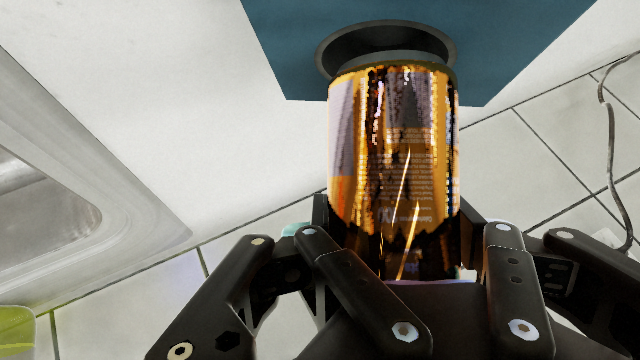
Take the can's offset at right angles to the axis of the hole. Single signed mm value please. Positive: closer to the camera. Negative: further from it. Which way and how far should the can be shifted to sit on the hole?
-4

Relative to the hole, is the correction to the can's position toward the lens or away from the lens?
Away from the lens

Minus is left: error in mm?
3 mm

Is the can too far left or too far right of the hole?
right

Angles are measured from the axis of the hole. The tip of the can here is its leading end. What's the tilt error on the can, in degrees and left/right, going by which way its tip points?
3.2° left

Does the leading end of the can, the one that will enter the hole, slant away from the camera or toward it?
toward

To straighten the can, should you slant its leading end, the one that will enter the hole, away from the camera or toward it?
away
